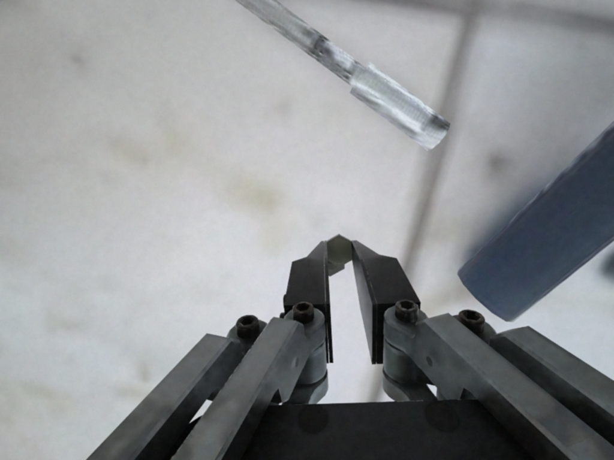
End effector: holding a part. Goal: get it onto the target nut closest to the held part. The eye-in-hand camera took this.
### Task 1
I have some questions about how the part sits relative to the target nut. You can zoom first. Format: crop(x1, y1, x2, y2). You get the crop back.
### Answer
crop(270, 200, 380, 310)
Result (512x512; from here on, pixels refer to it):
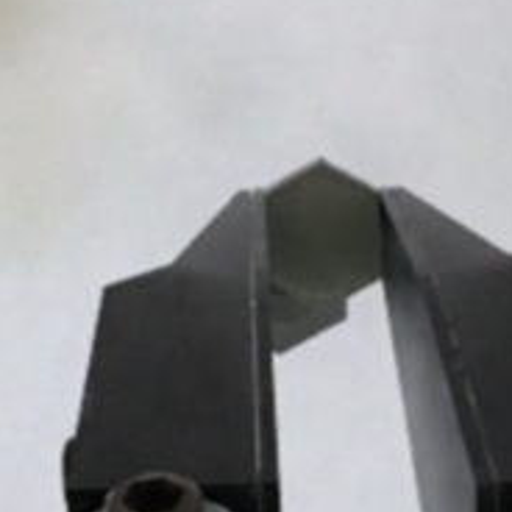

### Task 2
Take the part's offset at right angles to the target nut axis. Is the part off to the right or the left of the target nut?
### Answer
It's off to the right.

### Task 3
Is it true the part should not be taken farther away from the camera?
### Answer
No

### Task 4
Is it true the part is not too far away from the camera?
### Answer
Yes

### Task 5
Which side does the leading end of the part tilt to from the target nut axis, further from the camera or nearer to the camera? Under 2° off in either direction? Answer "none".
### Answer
Further

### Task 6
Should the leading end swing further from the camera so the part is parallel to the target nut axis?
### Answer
No

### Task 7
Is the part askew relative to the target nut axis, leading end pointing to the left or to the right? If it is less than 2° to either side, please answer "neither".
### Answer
neither
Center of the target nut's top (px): [281, 286]
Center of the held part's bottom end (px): [320, 229]
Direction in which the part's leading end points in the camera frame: [0.05, -0.15, 0.99]
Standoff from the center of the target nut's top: 0.0030 m
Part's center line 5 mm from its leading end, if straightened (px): [324, 246]
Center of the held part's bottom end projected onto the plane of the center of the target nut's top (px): [317, 219]
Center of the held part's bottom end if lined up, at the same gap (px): [282, 297]
